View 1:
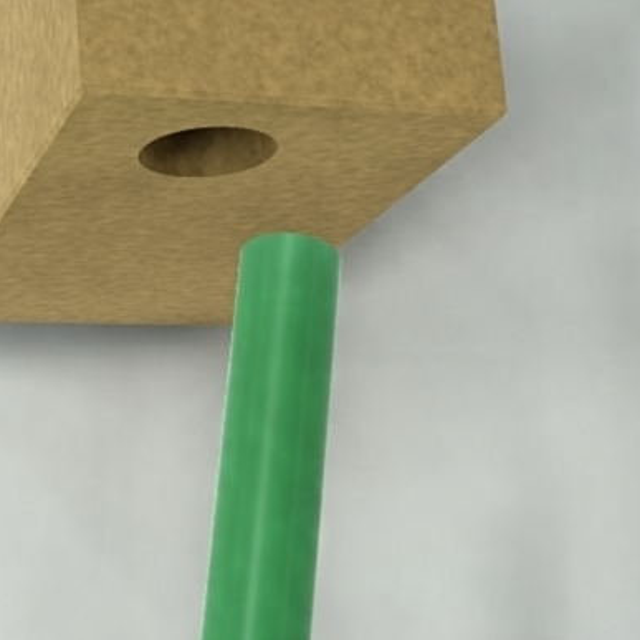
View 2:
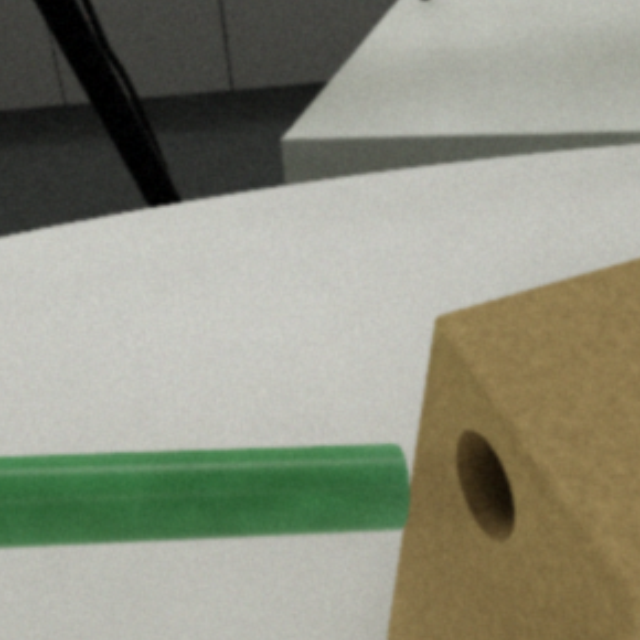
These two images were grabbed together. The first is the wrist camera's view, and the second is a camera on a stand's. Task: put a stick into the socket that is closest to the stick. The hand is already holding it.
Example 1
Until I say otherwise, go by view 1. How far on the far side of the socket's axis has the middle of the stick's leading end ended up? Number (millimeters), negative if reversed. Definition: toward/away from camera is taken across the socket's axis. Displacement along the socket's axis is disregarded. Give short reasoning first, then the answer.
View 1: leading end at (291, 257), socket at (207, 152)
View 2: leading end at (396, 487), socket at (484, 486)
Let g be the gap along the axis, d the offset away from view 1's camera, and s the offset to the right in view 1
s ≈ 6.1 mm
In view 1 it looks 8.7 mm out along the axis: 0.94 g + 0.35 d - 0.01 s = 8.7
In view 2 it looks -2.4 mm across the axis (down is positive): 0.8 d + 0.6 s = -2.4
Solving: g = 12.1 mm, d = -7.6 mm
So: -7.6

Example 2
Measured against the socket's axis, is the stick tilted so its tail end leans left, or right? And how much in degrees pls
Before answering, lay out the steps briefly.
Leading end at (291, 257)
30 mm back along its center line: (255, 624)
If it were straight, that would be at (324, 639)
The difference has a component of 68.1 px left
At about 13.57 px/mm, that's 68.1 / 13.57 = 5.0 mm
Its tail end leans asin(5.0 / 30) = 10° that way, so its leading end points right
So: 10° left

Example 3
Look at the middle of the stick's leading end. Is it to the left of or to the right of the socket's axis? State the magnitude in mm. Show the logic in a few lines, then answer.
Leading end at (291, 257), socket at (207, 152)
Gap along the axis ≈ 12.0 mm
Pushed straight in, it lands at (278, 114)
Its miss has a component of 73.5 px right
Scale that way ≈ 12.15 px/mm
Offset = 73.5 / 12.15 = 6.0 mm
So: 6.0 mm right

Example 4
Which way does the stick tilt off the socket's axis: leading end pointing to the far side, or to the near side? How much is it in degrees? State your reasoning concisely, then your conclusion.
If it were straight, the stick would be seen about 73° from end-on
It's seen about 62° from end-on
Its tail end leans 73 - 62 = 11° to the near side, so its leading end points to the far side
So: 11° to the far side
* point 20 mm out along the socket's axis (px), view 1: (225, 383)
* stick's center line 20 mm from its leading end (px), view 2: (179, 496)
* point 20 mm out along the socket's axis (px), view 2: (302, 544)
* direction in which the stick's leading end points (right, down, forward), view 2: [0.99, -0.04, 0.14]
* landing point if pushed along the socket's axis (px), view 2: (513, 450)
